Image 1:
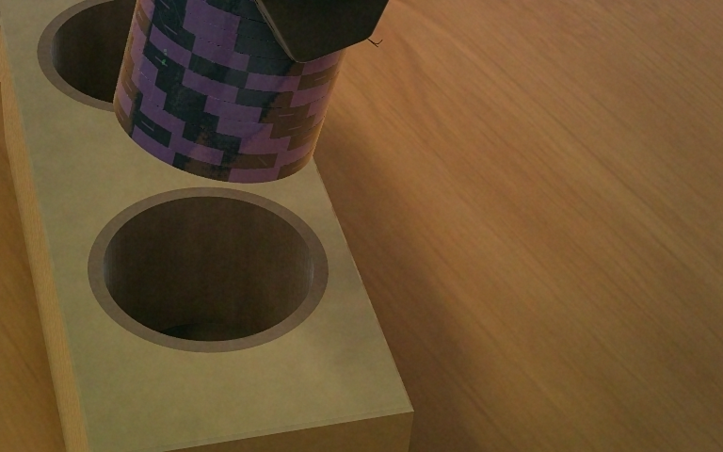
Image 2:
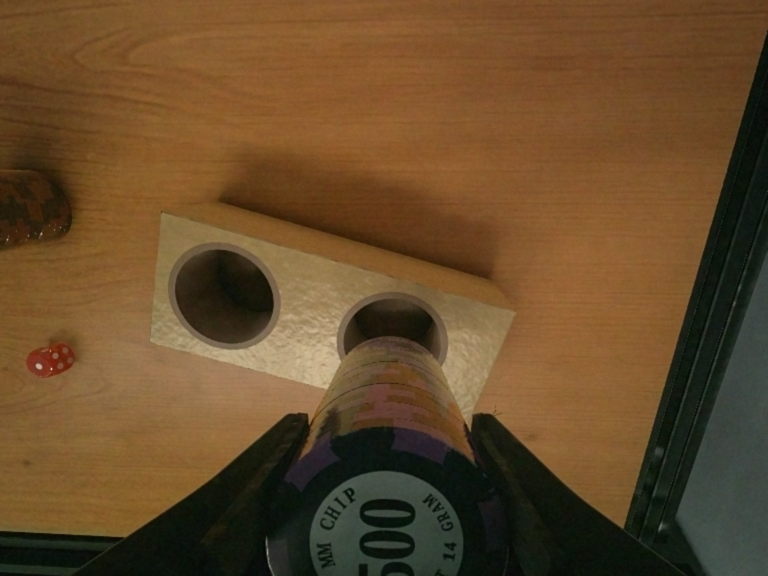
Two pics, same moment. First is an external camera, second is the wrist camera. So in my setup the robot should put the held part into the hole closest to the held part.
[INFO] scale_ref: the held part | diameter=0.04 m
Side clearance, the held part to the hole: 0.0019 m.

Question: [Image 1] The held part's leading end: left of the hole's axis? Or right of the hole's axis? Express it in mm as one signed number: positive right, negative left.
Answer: 1

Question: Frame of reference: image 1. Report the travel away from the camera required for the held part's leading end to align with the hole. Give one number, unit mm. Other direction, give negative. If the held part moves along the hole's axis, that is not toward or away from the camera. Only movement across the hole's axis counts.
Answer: 0

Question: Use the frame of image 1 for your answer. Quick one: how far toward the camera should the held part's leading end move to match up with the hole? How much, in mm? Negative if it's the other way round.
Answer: 0

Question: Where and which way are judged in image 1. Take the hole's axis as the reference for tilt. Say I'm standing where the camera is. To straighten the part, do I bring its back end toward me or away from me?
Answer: Toward

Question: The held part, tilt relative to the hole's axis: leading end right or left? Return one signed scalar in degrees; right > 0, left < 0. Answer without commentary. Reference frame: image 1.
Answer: -12

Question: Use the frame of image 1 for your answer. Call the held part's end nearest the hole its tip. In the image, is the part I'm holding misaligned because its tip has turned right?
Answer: No
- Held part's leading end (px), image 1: (215, 121)
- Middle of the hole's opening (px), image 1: (208, 265)
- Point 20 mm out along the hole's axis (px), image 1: (210, 193)
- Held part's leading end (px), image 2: (389, 392)
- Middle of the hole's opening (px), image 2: (392, 344)
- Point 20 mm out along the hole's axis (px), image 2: (390, 367)
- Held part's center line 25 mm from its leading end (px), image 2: (388, 424)
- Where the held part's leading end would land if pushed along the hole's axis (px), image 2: (392, 343)
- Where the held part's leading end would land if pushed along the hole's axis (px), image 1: (211, 264)

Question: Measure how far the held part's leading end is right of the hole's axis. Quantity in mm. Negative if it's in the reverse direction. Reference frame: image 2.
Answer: 0
